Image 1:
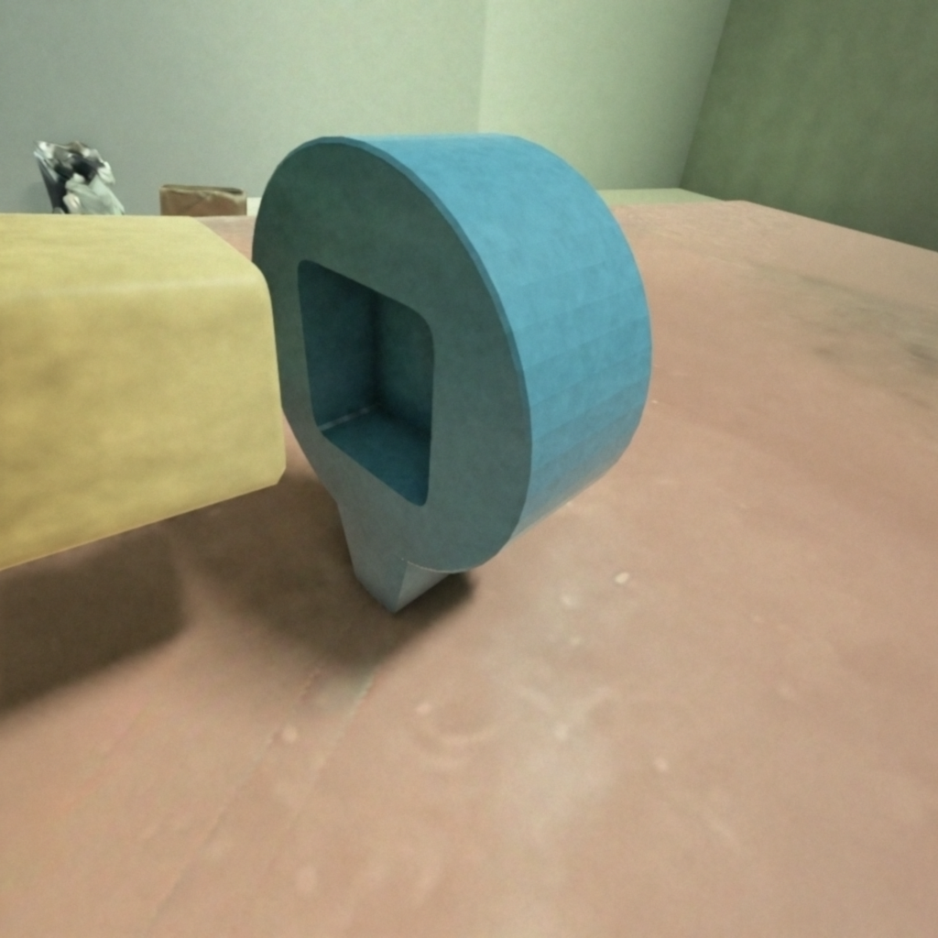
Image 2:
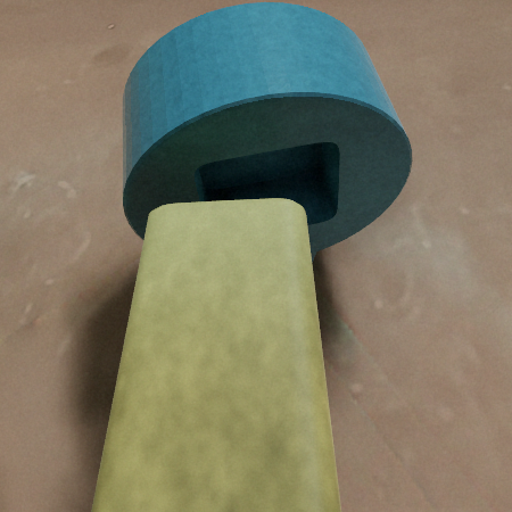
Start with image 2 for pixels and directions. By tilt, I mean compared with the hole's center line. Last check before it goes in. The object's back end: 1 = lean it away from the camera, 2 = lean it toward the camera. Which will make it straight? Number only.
1
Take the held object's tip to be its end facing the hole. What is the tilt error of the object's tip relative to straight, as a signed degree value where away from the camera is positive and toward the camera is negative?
+4°
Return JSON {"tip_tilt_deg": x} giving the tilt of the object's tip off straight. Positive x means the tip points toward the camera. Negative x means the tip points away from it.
{"tip_tilt_deg": -4}
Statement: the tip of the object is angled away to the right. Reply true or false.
true
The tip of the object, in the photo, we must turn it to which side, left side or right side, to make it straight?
left
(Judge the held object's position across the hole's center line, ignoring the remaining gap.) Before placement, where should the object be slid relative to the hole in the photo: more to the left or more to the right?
It should be slid more to the right.
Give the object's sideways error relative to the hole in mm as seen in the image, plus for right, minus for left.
-12 mm
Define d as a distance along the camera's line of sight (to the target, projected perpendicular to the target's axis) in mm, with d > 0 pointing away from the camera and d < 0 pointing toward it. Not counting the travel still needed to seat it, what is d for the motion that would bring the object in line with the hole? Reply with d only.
8
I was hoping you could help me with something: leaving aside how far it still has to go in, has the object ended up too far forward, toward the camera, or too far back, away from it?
forward
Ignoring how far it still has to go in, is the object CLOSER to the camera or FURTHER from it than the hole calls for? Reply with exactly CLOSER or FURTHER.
CLOSER
